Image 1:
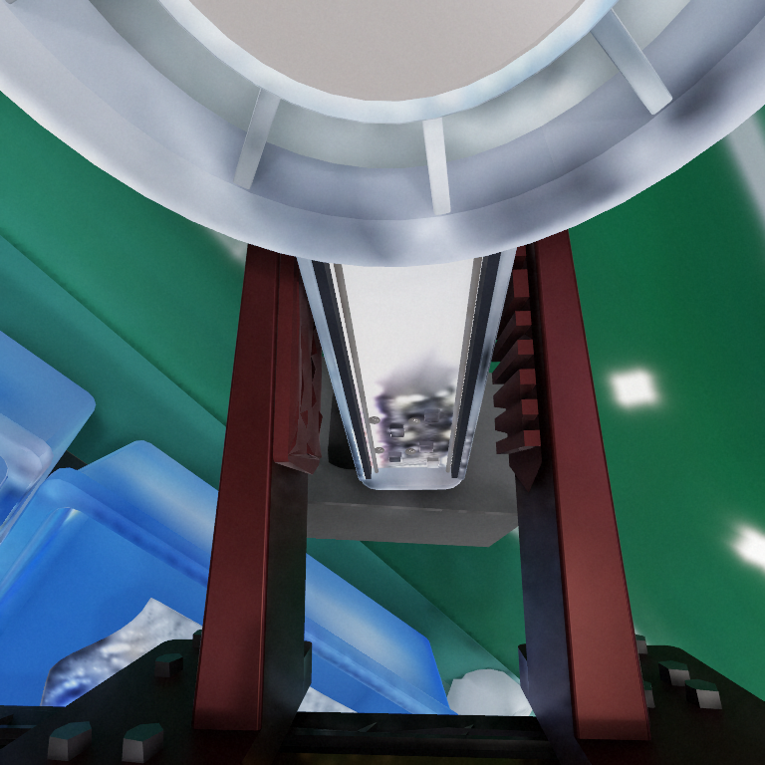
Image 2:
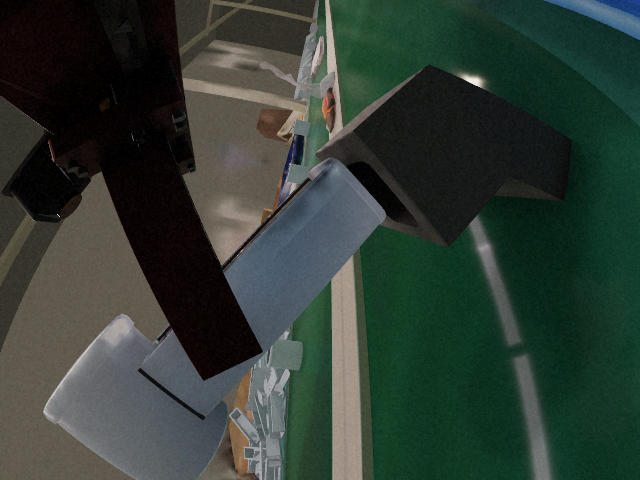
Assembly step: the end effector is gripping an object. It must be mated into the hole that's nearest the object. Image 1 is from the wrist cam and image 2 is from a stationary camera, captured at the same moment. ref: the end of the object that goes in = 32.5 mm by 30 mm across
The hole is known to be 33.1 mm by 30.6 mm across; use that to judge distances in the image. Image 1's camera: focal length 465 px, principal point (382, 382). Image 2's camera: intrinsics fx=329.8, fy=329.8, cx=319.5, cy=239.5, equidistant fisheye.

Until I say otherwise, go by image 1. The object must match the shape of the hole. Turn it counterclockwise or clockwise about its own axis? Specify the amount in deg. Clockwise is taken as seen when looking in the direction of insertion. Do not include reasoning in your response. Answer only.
0°

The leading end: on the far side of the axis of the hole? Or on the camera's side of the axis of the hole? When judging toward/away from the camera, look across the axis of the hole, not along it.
camera's side

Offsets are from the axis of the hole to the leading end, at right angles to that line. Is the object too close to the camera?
Yes.

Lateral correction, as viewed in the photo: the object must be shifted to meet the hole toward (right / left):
Left

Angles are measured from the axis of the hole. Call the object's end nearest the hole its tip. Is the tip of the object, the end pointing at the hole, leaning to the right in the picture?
Yes

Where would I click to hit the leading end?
(410, 438)

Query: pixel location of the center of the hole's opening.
(378, 422)

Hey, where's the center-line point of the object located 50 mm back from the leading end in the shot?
(407, 331)

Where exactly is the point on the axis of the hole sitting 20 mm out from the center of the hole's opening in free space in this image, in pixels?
(388, 389)

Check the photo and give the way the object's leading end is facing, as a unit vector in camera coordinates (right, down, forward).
[0.06, 0.55, 0.83]

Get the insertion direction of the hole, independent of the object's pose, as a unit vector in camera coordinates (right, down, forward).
[-0.15, 0.53, 0.83]

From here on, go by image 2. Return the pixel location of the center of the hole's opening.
(380, 194)

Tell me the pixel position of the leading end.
(348, 191)

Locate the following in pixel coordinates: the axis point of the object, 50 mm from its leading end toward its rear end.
(263, 282)

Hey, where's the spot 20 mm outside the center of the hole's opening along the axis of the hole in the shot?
(344, 230)

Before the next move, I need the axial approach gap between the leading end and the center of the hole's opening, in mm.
7.2 mm

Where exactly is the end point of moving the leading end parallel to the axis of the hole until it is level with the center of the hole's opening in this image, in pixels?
(360, 179)

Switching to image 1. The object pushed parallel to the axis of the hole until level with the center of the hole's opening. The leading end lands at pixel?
(405, 448)

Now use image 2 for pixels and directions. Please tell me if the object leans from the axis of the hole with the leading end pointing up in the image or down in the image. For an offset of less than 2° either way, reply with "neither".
up

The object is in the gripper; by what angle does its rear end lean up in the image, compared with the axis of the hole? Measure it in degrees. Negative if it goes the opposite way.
-3
